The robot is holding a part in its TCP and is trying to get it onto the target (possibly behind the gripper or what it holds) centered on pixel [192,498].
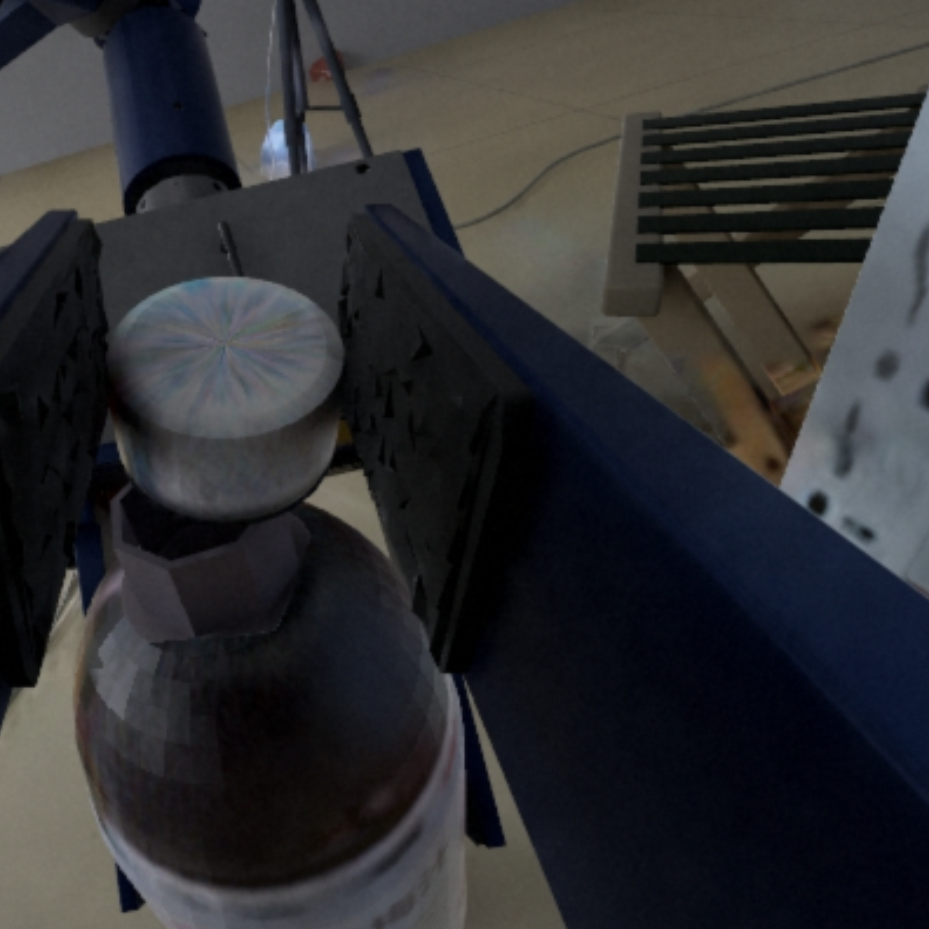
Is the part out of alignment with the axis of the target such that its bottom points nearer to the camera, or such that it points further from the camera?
further

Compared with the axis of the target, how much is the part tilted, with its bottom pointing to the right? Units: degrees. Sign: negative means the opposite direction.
-8

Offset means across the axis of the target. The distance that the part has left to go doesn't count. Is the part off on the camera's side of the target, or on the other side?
the other side

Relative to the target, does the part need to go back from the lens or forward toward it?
Forward toward the lens, 5.3 mm.

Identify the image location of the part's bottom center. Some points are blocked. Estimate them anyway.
[226, 435]

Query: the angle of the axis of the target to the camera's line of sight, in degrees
50

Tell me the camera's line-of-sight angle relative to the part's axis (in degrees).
40

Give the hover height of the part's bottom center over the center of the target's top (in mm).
5.1

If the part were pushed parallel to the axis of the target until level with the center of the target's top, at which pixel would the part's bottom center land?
[233, 461]
